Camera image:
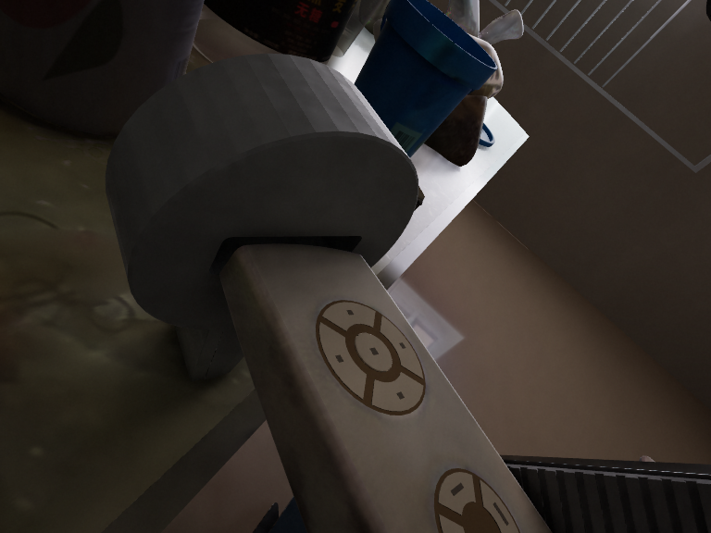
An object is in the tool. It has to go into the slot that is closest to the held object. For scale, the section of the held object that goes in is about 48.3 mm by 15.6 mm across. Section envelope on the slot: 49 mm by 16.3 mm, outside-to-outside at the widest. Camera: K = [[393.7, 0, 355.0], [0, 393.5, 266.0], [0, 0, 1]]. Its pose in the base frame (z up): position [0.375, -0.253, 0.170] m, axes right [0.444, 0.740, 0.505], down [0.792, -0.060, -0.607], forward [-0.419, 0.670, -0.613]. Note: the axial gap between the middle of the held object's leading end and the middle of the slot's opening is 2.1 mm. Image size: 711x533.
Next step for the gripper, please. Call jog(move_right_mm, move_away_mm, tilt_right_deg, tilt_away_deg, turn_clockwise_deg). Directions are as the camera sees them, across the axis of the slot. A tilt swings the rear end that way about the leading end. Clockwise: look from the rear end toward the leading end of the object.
jog(-0.2, 0.3, -1, 2, -7)
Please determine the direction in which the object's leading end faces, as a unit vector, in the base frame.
[-1.00, 0.00, -0.04]
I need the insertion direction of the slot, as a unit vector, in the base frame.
[-1.00, 0.00, 0.00]
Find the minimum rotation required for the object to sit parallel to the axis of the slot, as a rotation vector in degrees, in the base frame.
[0, 2, 0]
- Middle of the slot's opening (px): x=293, y=253
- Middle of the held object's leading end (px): x=295, y=258
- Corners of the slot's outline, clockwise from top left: x=224, y=237, x=364, y=235, x=340, y=265, x=206, y=275
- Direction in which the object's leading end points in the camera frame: [-0.46, -0.77, 0.45]
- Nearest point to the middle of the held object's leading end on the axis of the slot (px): x=295, y=259
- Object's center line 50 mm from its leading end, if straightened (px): x=371, y=414
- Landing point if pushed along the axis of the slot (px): x=293, y=253
